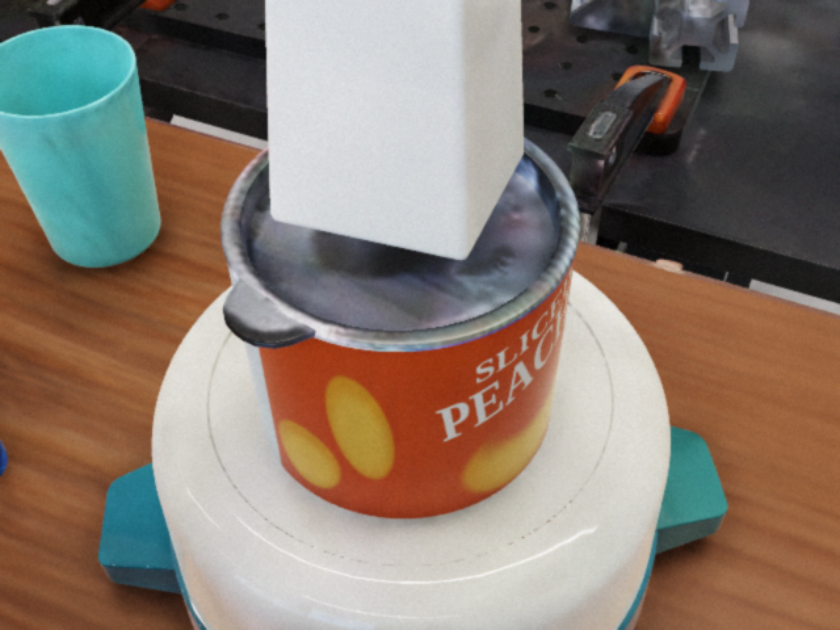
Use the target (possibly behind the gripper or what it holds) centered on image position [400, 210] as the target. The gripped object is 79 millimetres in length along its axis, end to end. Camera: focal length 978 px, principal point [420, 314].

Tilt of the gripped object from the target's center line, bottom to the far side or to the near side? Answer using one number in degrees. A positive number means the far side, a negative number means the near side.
-6.8
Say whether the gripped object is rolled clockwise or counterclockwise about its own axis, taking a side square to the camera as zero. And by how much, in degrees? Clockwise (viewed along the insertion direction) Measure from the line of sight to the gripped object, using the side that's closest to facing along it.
clockwise, 21.5 degrees
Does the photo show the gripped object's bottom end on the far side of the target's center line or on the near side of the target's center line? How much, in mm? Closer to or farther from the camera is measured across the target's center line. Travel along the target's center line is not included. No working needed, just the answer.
0 mm
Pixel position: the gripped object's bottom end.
[402, 187]
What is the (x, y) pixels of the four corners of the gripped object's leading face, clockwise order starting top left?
[349, 124], [525, 156], [467, 265], [268, 222]
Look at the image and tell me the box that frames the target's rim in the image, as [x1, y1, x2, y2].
[240, 115, 560, 328]
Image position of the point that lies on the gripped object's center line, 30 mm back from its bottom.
[399, 27]
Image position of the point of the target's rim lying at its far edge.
[398, 114]
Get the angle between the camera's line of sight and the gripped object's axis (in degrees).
56.6 degrees
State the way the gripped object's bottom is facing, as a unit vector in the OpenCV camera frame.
[0.01, 0.76, 0.65]
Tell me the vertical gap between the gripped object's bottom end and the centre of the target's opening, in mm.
5 mm
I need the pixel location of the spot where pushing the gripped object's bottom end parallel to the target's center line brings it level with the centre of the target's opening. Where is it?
[403, 209]
